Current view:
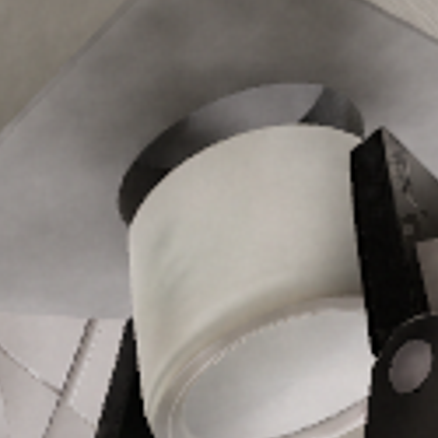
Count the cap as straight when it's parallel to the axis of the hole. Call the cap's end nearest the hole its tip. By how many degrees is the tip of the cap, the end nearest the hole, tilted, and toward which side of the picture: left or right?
4° to the right
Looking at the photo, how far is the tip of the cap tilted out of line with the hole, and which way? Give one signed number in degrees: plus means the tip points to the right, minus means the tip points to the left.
4°
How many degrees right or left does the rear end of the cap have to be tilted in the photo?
4° right.
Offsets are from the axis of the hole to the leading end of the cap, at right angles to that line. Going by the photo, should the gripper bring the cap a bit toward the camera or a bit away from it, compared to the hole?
A bit away from the camera, 2.0 mm.
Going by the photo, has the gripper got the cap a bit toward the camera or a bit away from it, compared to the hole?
A bit toward the camera, 2.0 mm.
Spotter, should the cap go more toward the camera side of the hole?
No
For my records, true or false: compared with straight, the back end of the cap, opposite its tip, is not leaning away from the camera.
True
